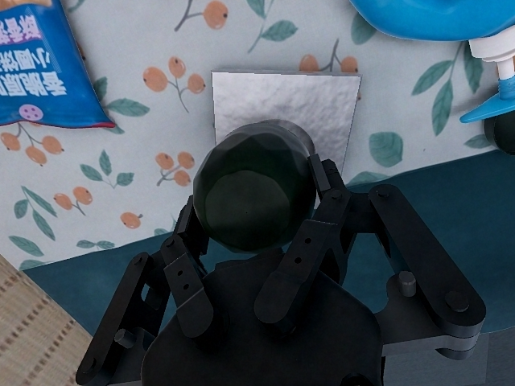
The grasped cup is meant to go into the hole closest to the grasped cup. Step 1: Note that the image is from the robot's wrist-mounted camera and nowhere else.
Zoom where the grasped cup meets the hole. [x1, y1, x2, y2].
[100, 60, 340, 300]
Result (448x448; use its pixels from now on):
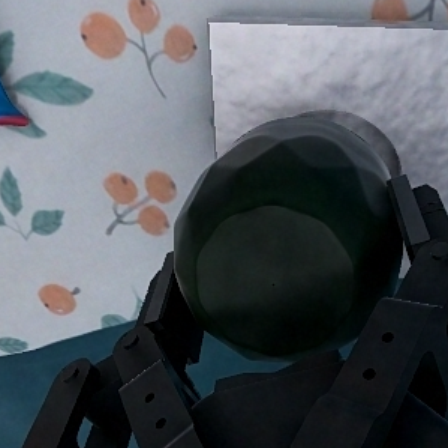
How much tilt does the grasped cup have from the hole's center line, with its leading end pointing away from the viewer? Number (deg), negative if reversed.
+10
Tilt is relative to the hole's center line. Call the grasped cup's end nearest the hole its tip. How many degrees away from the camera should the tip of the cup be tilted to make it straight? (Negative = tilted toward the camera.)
-10°
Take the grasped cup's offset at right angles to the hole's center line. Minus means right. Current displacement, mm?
11 mm
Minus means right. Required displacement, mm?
-11 mm
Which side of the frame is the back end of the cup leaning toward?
Left
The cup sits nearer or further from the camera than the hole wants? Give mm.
Nearer, 11 mm.
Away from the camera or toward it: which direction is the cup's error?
Toward the camera.
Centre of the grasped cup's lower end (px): [300, 215]
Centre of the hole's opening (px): [325, 187]
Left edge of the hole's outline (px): [248, 186]
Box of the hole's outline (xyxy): [249, 110, 402, 253]
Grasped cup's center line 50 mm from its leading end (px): [283, 259]
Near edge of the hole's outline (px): [327, 109]
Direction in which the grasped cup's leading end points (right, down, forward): [0.12, -0.34, 0.93]
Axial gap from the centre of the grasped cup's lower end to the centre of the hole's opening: 58 mm
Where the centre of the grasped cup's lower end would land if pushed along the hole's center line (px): [304, 166]
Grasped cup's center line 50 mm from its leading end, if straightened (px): [295, 284]
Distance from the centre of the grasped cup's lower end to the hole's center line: 16 mm
